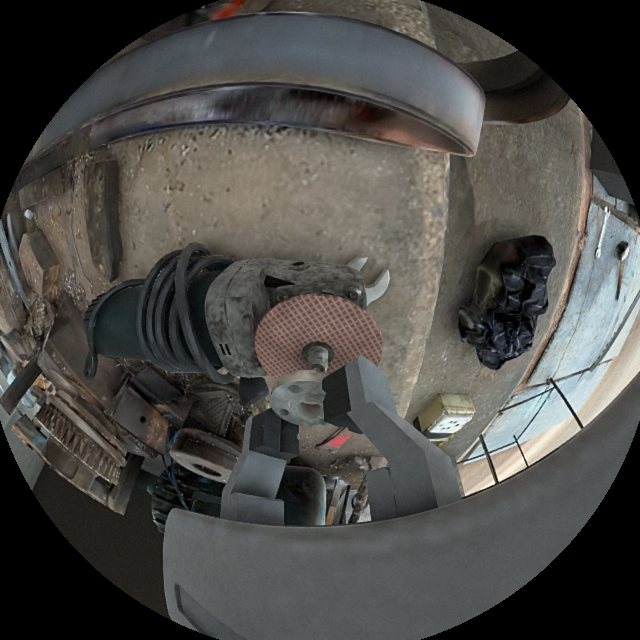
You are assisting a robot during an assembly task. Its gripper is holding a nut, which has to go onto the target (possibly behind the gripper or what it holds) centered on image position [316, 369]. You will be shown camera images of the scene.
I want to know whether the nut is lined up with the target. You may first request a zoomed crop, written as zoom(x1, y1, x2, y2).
zoom(250, 340, 360, 450)
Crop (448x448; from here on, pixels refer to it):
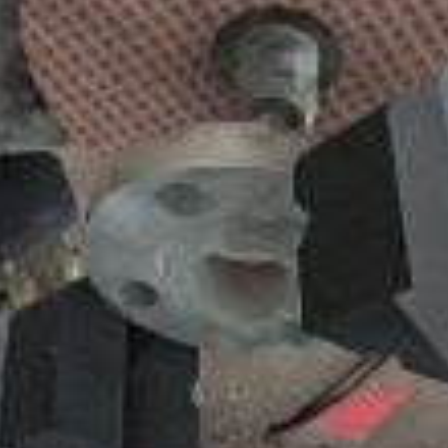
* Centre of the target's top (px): (271, 121)
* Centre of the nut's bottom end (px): (247, 231)
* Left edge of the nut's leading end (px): (90, 212)
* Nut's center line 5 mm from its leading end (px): (243, 273)
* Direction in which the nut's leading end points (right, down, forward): [0.05, -0.55, 0.83]
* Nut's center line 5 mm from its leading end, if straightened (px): (243, 273)
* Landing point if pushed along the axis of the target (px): (260, 95)
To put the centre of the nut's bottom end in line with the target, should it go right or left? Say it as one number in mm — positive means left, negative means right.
-1.5
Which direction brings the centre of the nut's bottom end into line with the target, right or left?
Right
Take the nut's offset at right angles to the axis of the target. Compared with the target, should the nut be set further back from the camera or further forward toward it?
Further back
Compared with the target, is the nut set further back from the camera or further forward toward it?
Further forward
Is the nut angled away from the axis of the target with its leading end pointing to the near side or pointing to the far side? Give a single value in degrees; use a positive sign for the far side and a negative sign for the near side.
-1
